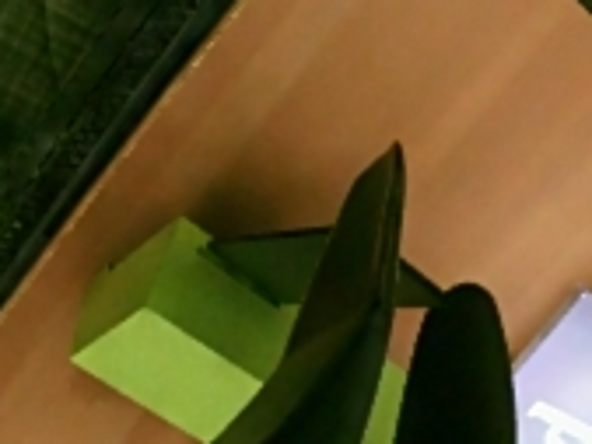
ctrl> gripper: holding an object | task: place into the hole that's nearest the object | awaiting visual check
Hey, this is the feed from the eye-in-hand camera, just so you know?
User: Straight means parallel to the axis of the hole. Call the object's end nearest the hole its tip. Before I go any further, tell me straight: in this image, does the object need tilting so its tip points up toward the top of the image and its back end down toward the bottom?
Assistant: No
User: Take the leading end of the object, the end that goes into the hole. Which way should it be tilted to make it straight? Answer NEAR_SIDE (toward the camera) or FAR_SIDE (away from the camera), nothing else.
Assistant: NEAR_SIDE
